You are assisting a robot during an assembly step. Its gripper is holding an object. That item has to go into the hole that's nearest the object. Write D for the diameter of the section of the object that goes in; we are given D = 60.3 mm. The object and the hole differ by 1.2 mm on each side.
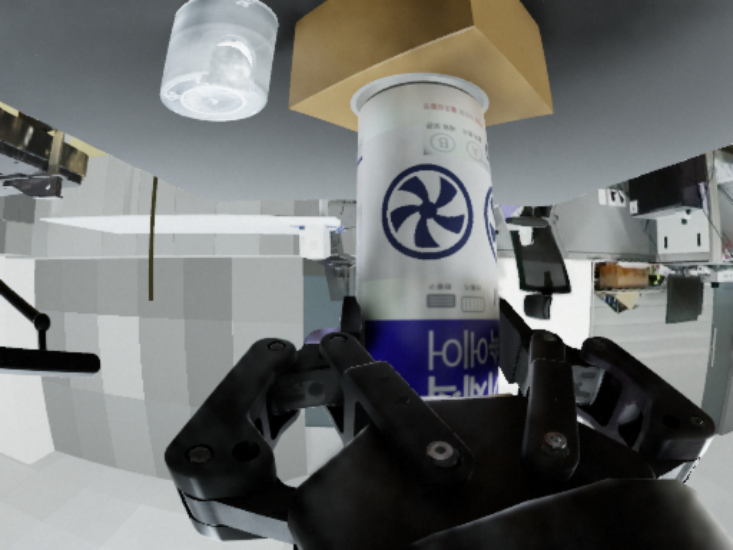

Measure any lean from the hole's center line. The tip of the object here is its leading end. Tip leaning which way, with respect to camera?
Away from the camera.
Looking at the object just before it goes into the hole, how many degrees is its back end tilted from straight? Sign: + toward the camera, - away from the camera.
+8.6°
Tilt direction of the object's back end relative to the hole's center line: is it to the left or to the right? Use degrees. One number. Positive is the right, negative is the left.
1.2
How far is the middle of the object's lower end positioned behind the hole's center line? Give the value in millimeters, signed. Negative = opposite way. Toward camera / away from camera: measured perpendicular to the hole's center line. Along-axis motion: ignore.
-1
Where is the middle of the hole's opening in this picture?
x=419, y=106
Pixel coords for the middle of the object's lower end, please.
x=420, y=115
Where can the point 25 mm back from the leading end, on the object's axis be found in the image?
x=423, y=160
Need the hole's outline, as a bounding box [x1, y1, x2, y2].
[355, 75, 483, 129]
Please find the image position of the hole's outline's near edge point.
x=418, y=75
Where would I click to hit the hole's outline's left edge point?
x=356, y=108
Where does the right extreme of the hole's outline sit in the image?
x=483, y=106
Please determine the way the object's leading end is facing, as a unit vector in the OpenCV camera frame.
[0.01, -0.99, 0.15]
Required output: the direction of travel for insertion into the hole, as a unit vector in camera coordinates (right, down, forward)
[0.01, -1.00, 0.00]
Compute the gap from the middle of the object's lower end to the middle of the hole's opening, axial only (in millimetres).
6
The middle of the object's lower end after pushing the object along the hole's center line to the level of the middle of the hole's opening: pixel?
x=420, y=105
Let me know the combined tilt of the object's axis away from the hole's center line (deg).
8.6
